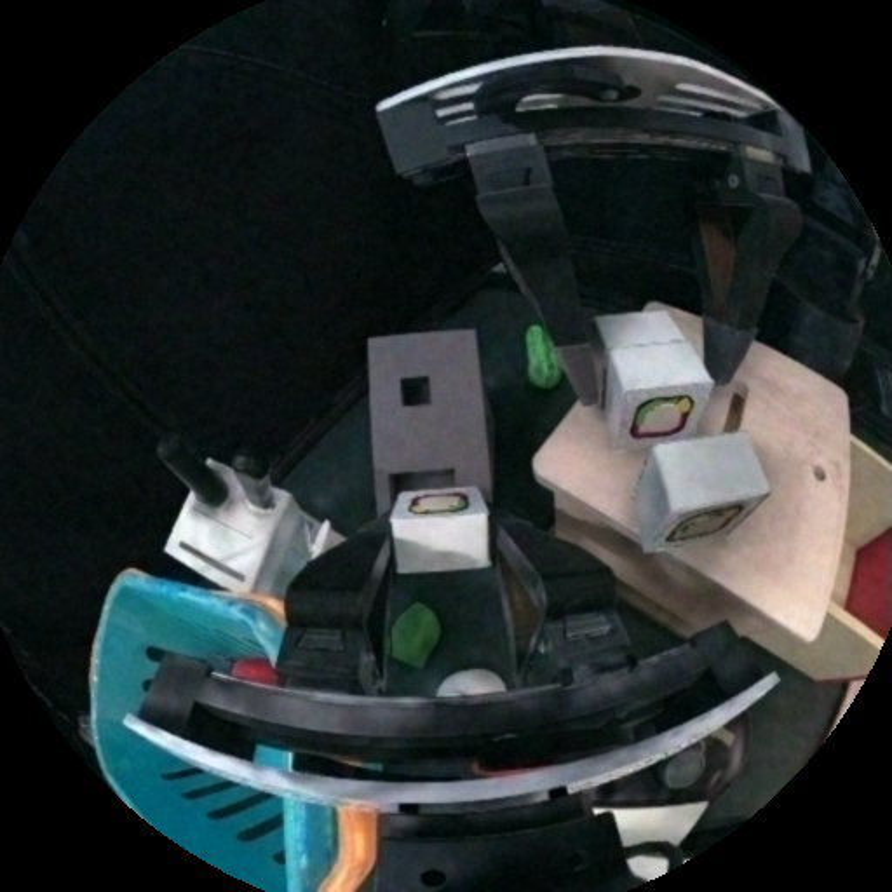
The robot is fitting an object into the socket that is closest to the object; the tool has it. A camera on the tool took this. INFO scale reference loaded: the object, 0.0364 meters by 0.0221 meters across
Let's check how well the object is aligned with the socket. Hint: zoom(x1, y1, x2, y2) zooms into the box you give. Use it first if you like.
zoom(340, 370, 540, 570)
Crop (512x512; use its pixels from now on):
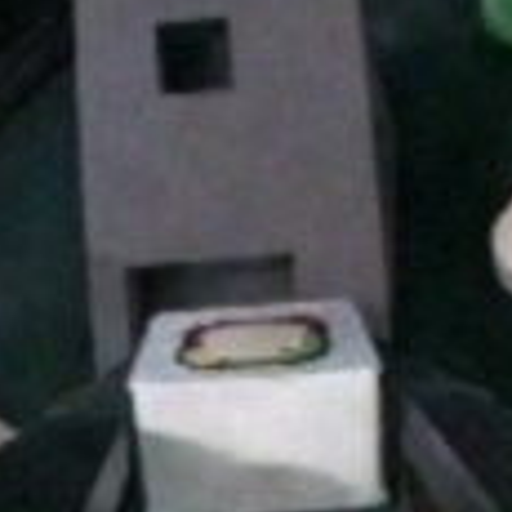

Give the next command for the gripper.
Tilt the object's rear end 13° toward the top of the picture, pivoting on its leading end. Move the object 10.4 mm left and 6.9 mm toward the top of the picture. Then guide it straight in.

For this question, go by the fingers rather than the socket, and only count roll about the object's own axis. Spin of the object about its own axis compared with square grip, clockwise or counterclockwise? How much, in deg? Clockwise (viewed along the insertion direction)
counterclockwise, 3°

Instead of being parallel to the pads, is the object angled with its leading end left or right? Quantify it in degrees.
right, 1°

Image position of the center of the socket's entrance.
(212, 314)

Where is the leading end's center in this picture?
(256, 363)

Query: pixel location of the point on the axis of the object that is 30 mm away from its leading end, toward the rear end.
(258, 430)

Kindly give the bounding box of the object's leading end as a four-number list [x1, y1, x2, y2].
[153, 298, 356, 423]

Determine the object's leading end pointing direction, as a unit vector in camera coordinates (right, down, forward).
[-0.03, -0.15, 0.99]

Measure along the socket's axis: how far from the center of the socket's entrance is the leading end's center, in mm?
Unclear when looking along the axis: roughly 34 to 55 mm. A side view would help.

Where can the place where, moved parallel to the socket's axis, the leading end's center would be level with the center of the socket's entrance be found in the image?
(258, 344)
